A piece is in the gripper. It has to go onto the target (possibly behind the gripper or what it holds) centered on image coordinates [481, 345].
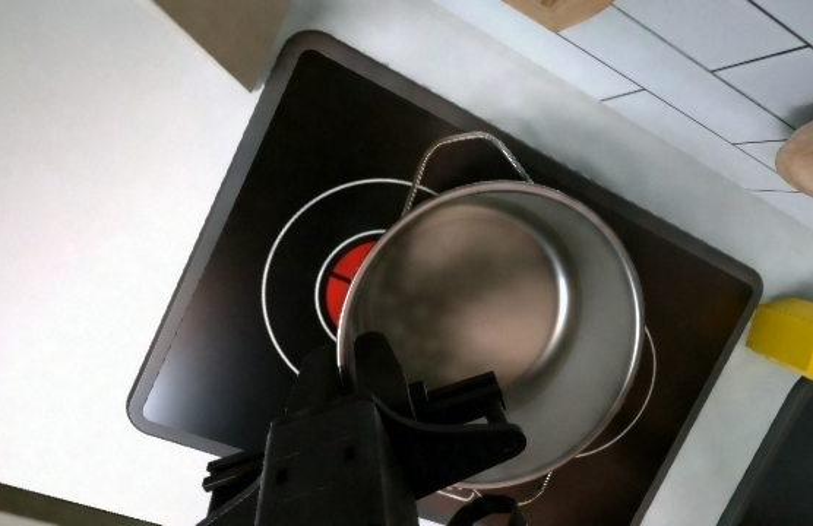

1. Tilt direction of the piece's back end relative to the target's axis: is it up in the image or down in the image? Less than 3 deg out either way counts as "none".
none

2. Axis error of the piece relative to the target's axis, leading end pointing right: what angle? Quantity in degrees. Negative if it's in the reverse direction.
1

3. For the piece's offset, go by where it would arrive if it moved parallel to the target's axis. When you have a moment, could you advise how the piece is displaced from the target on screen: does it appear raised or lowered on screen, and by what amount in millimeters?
Raised, 20.6 mm

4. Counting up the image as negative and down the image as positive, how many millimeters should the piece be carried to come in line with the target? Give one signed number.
+20.6 mm
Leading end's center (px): (466, 307)
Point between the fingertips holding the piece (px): (353, 358)
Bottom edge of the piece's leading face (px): (465, 403)
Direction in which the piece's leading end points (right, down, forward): [-0.19, -0.17, 0.97]
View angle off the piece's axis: 20 deg
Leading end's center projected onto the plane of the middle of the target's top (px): (464, 306)
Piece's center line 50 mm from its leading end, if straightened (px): (500, 342)
